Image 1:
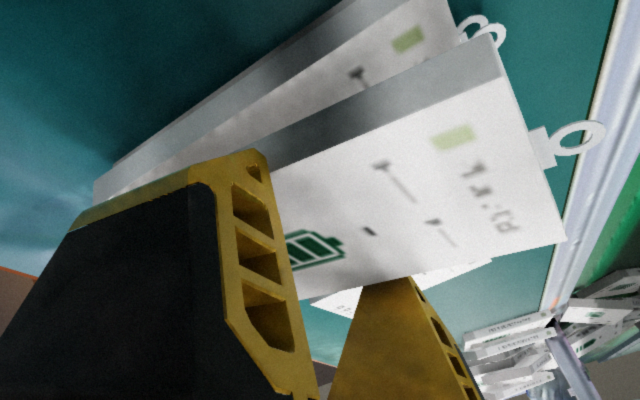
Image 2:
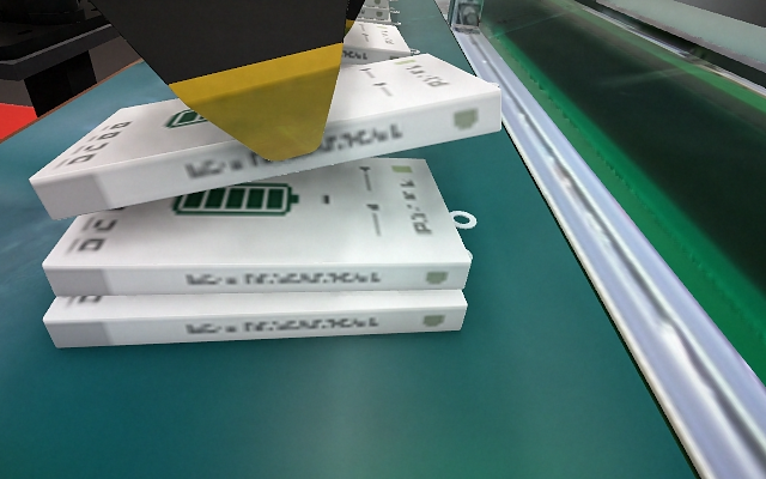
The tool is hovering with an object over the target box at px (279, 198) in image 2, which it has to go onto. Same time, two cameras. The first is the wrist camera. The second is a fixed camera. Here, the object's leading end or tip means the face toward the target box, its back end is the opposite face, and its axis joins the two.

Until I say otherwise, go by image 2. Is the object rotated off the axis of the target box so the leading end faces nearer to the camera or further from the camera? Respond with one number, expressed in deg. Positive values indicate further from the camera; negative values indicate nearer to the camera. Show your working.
If it were straight, the object would be seen about 66° from end-on
It's seen about 74° from end-on
Its back end leans 74 - 66 = 8° further from the camera, so its leading end points nearer to the camera
Final answer: -8
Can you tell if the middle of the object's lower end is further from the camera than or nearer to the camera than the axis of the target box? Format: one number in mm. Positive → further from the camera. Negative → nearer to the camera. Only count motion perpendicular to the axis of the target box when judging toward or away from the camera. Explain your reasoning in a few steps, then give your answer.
Image 2: leading end at x=286, y=136, target box at x=279, y=198
Image 1: leading end at x=319, y=210, target box at x=304, y=168
Let g be the gap along the axis, d the offset away from image 2's camera, and s the offset to the right in image 2
s ≈ 3.7 mm
In image 2 it looks 22.7 mm out along the axis: 0.86 g + 0.52 d - 0.01 s = 22.7
In image 1 it looks 14.6 mm out along the axis: 0.8 g - 0.53 d - 0.26 s = 14.6
Solving: g = 23.1 mm, d = 5.5 mm
Final answer: +5.5
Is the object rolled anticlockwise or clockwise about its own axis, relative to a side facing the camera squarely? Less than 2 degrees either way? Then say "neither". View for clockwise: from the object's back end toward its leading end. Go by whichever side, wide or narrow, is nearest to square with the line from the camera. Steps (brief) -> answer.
Across its leading end, its midline runs from x=100, y=171 to x=459, y=102
Square to the camera, that would run from x=96, y=176 to x=455, y=100
So it's rolled about 4° clockwise
Final answer: Clockwise
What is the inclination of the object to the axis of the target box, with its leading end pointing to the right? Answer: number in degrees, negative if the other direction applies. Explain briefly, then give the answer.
Leading end at x=286, y=136
10 mm back along its center line: x=279, y=108
If it were straight, that would be at x=286, y=109
The difference has a component of 6.1 px to the left
At about 2.9 px/mm, that's 6.1 / 2.9 = 2.1 mm
Its back end leans asin(2.1 / 10) = 12° that way, so its leading end points to the right
Final answer: +12
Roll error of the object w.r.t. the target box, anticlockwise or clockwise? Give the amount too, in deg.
4 degrees anticlockwise
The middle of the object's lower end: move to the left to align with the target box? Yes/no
Yes
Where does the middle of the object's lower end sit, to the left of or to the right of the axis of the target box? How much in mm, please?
3.7 mm right
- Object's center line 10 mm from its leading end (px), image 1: x=318, y=237
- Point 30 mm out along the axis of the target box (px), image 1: x=324, y=238
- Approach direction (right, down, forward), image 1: [-0.24, -0.82, 0.53]
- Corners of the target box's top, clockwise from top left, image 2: x=126, y=148, x=425, y=158, x=473, y=262, x=37, y=265
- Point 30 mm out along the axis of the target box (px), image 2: x=275, y=124
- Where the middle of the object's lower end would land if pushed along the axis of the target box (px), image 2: x=288, y=191
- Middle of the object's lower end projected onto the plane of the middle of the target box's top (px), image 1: x=303, y=157
